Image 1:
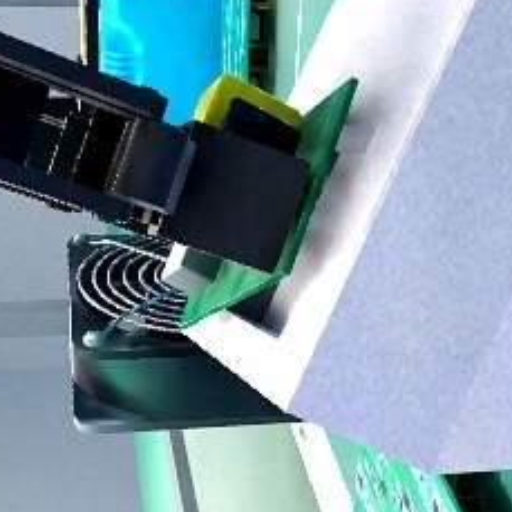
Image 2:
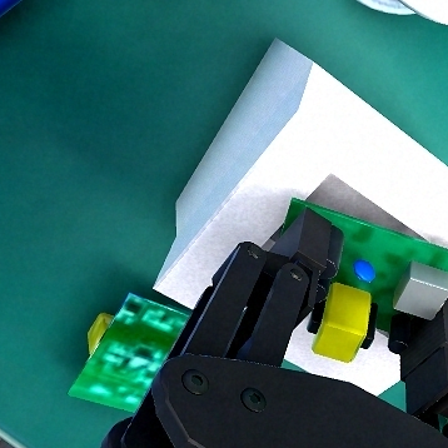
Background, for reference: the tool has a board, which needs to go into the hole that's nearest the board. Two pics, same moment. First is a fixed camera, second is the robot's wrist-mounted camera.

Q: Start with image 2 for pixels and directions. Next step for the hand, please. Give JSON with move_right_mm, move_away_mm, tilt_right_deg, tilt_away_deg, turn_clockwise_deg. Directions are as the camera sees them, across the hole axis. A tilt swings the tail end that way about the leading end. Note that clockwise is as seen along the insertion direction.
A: {"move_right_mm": 0.0, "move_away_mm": 0.4, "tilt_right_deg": 1, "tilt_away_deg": 0, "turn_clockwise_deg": 20}
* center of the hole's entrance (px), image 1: [287, 222]
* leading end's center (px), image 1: [265, 214]
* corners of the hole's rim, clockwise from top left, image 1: [294, 130], [380, 121], [278, 340], [212, 303]
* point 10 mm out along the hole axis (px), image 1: [237, 198]
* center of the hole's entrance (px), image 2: [362, 264]
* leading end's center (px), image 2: [361, 274]
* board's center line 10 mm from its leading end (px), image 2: [357, 299]
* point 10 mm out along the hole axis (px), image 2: [359, 289]
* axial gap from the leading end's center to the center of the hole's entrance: 4.2 mm
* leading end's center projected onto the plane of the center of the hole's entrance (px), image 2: [362, 263]
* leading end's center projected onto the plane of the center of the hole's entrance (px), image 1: [286, 224]
